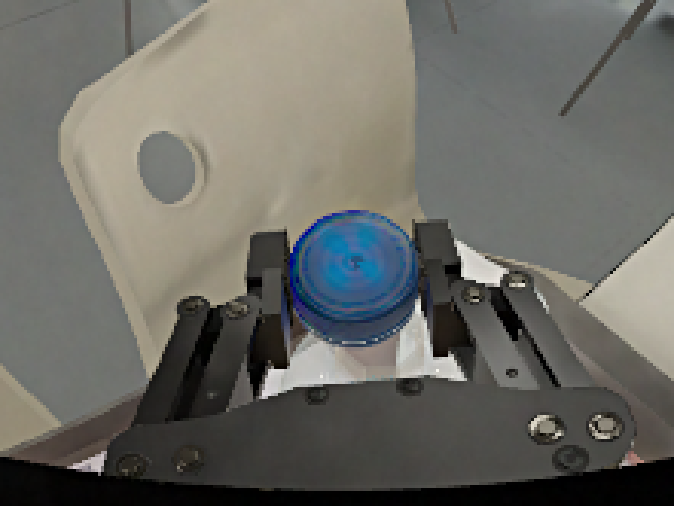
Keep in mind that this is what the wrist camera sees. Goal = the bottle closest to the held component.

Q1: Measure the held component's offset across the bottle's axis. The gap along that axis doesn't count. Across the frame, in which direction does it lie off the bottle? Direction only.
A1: left

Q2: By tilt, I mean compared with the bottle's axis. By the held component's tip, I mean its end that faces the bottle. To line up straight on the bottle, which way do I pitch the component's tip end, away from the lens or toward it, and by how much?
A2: Toward the lens, 7°

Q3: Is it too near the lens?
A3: Yes

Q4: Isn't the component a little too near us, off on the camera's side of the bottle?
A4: Yes

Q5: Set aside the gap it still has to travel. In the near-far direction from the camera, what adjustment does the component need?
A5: Move it farther from the camera.
